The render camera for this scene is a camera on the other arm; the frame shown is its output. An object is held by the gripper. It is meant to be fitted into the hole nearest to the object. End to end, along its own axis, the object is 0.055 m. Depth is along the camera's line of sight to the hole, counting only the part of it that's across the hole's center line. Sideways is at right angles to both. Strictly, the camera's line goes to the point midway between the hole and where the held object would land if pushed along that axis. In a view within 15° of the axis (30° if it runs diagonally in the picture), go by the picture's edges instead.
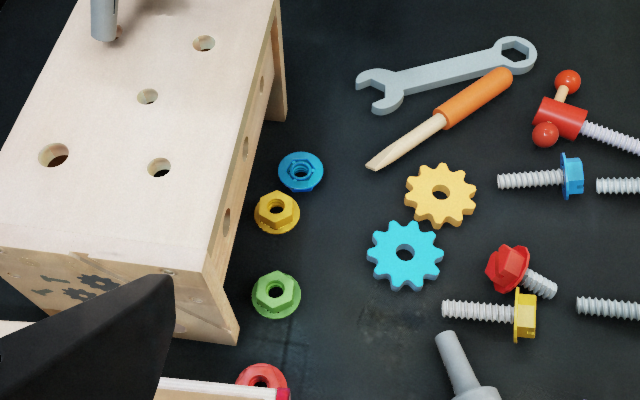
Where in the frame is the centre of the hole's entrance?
(109, 32)

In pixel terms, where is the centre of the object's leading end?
(103, 36)

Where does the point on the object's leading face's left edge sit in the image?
(90, 35)

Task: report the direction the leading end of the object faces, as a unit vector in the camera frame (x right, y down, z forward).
[-0.26, 0.73, 0.64]

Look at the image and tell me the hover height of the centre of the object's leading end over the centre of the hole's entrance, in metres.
0.011 m

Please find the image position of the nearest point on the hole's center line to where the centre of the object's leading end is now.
(103, 18)

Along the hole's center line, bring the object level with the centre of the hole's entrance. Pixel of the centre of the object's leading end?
(109, 49)

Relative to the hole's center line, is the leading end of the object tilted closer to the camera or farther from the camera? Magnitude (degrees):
closer, 9°

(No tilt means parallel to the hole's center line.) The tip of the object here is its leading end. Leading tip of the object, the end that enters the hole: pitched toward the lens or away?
Toward the lens

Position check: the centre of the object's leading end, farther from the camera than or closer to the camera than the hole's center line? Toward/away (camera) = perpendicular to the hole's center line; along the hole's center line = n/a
closer

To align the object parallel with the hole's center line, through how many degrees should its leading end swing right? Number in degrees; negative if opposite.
+21

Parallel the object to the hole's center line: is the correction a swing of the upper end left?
yes

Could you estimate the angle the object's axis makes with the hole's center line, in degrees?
23°
